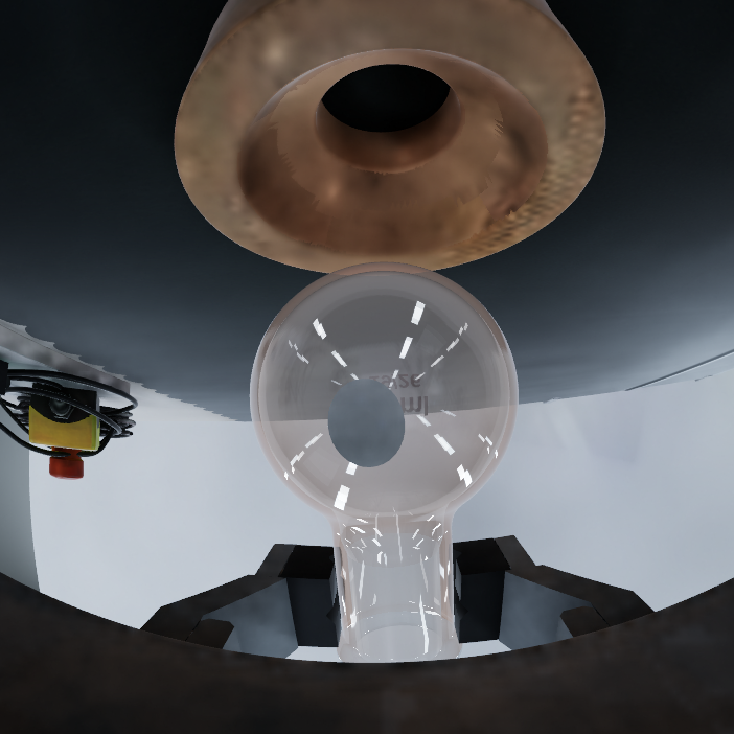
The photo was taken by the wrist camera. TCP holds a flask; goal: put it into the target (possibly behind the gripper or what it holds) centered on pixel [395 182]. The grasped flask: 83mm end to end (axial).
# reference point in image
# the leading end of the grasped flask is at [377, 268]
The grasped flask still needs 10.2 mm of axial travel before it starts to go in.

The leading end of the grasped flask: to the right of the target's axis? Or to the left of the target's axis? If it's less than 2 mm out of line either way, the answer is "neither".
left
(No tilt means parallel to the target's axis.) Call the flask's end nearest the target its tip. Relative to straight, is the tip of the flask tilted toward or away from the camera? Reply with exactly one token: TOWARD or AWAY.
TOWARD
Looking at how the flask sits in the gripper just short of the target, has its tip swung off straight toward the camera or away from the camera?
Its tip has swung 10° toward the camera.
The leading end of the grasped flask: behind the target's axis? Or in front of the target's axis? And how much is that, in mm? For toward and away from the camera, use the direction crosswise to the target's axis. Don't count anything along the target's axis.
14 mm behind
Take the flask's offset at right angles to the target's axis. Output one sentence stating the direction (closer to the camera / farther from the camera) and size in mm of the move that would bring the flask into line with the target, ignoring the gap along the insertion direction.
Move it 14 mm closer to the camera.
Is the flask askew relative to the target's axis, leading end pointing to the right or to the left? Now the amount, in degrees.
1° right
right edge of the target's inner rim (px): [542, 179]
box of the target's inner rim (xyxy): [237, 49, 547, 256]
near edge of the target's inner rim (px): [390, 49]
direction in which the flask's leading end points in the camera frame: [-0.06, -0.99, 0.13]
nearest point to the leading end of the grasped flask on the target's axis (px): [399, 228]
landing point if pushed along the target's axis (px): [374, 226]
